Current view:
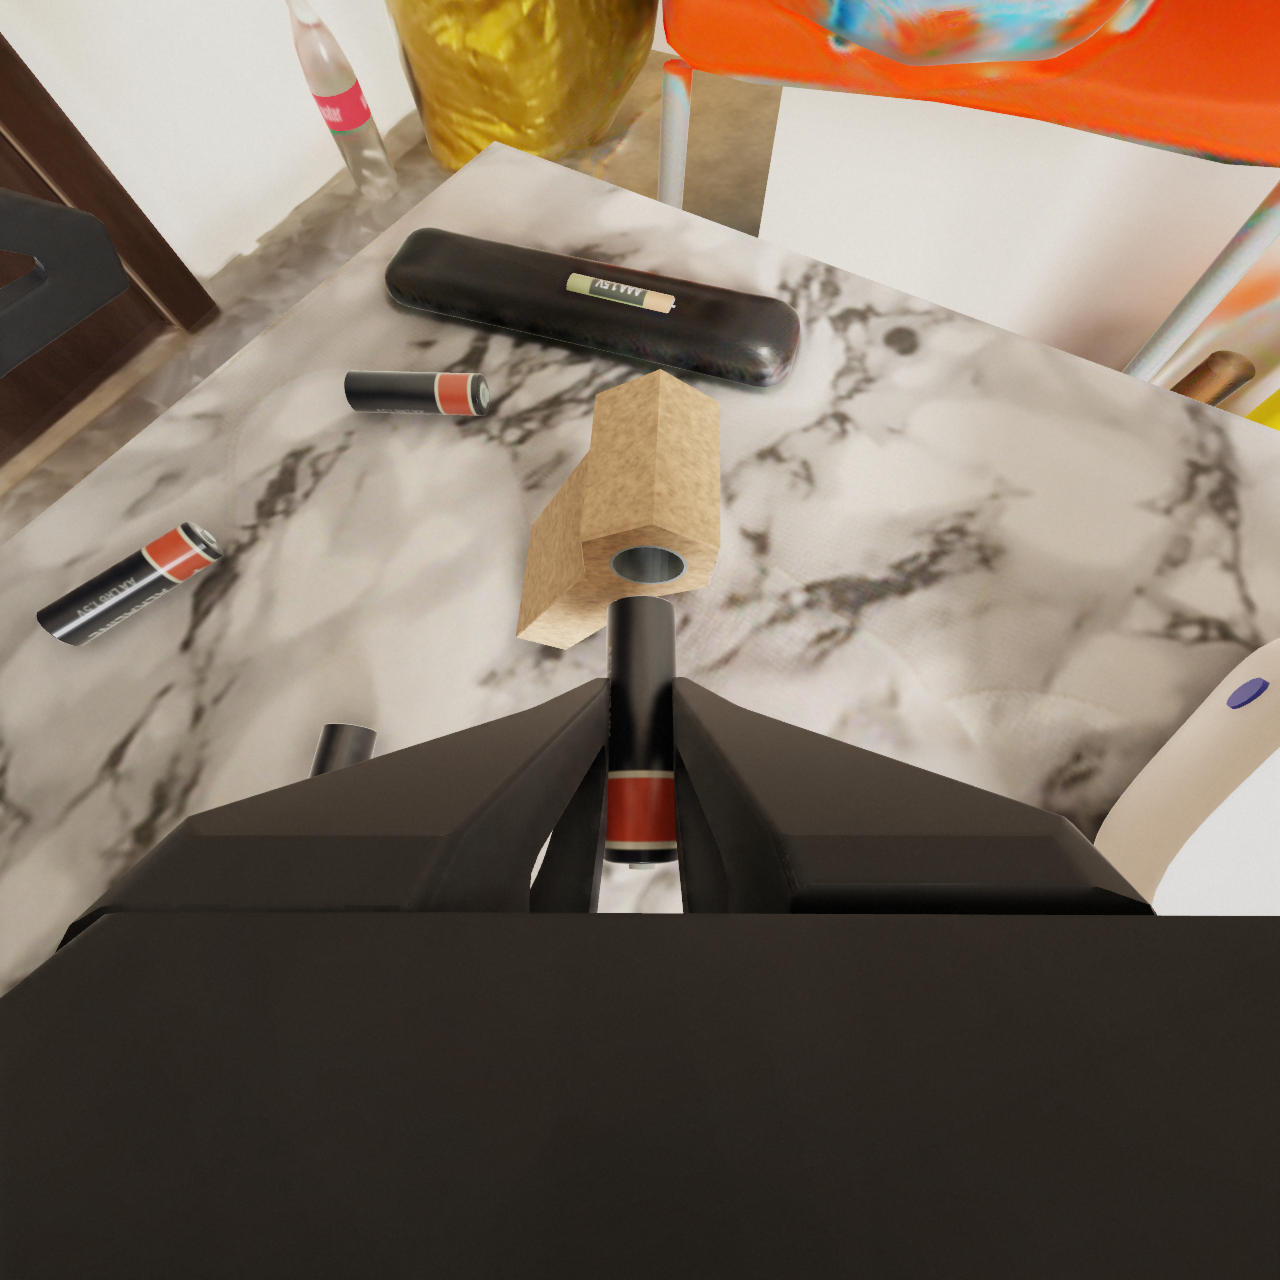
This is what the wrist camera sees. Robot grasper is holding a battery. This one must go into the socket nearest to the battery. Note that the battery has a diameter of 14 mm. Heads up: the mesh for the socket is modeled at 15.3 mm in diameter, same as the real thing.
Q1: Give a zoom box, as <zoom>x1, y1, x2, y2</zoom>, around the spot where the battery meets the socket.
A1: <zoom>470, 460, 850, 840</zoom>
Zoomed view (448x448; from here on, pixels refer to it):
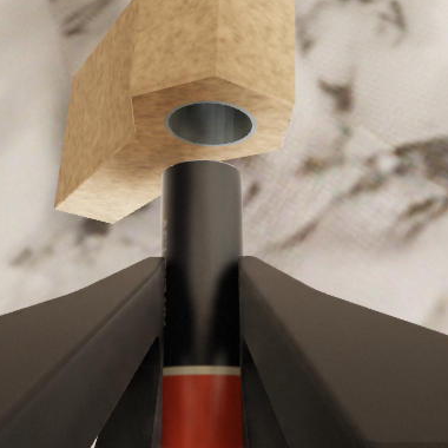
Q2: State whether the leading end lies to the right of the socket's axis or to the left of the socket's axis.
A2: left
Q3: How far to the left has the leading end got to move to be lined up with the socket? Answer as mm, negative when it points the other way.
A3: -1.1
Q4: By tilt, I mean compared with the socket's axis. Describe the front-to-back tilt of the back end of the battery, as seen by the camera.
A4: Leaning away from the camera
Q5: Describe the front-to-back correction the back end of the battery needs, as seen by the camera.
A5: Leaning toward the camera
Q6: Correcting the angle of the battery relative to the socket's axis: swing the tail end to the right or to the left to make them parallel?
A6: left
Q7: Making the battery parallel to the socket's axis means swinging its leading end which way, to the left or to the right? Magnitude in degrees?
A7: right, 3.2°
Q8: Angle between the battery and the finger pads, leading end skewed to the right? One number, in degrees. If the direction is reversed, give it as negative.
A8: -0.2
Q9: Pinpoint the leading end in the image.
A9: (201, 173)
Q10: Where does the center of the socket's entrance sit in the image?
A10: (210, 125)
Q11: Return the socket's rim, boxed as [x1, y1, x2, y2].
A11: [168, 102, 252, 144]
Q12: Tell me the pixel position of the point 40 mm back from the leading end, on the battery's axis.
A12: (202, 412)
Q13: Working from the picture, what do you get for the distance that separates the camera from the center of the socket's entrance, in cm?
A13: 11.9 cm
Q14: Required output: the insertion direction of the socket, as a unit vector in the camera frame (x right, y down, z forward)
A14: [0.05, -0.93, 0.37]
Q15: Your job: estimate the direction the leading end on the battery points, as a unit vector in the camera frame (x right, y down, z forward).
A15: [0.00, -0.95, 0.30]
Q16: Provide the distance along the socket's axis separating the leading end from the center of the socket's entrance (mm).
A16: 10.2 mm
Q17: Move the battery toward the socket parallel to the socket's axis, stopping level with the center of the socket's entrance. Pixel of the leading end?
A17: (204, 122)
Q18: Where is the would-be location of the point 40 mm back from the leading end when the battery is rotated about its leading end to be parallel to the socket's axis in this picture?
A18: (188, 411)
